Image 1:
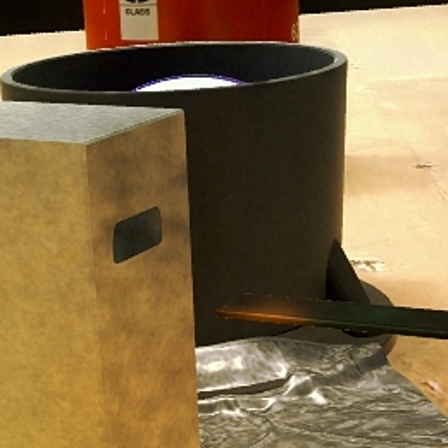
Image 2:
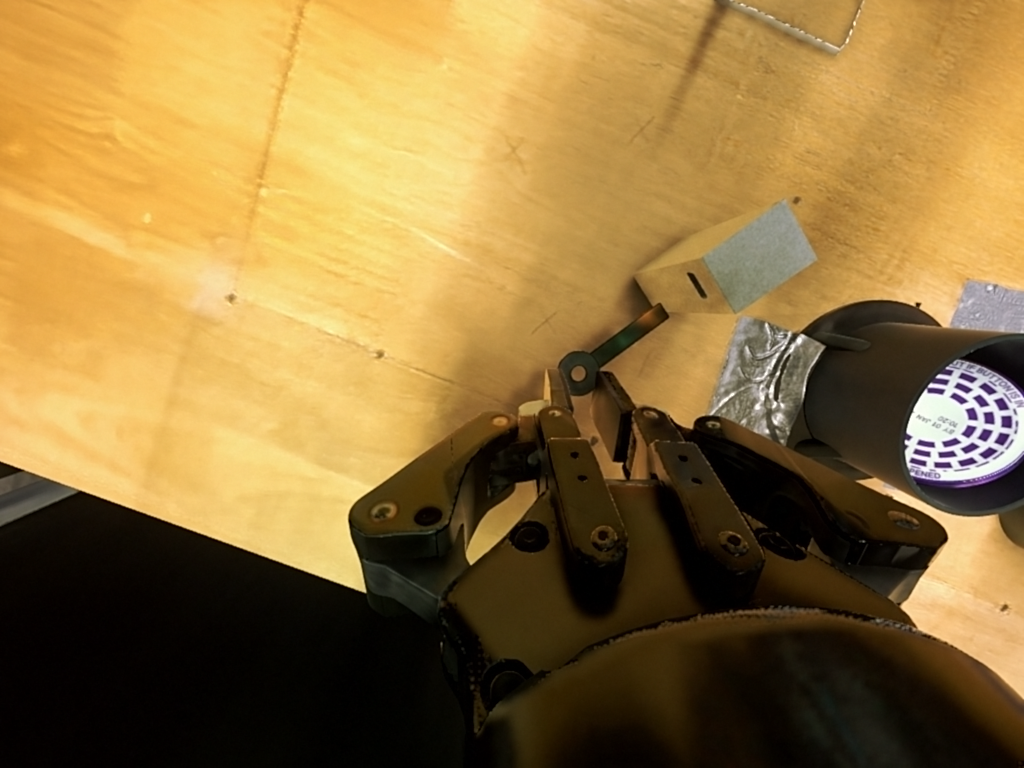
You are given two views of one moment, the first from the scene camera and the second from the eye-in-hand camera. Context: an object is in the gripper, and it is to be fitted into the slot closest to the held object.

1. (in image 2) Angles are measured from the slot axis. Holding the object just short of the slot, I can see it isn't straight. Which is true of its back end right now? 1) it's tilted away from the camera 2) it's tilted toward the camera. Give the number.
2

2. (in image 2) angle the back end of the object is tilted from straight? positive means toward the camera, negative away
+2°

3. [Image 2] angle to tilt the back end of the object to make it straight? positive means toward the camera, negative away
-2°

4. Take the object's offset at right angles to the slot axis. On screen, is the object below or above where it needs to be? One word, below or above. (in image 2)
below

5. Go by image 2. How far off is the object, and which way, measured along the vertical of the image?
0.6 mm toward the bottom

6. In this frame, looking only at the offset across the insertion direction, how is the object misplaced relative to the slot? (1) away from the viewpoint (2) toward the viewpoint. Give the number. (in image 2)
1

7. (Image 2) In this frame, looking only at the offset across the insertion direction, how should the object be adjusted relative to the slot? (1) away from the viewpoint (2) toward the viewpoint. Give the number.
2

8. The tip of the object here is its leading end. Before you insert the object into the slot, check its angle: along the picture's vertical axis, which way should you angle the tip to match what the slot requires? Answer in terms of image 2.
Down
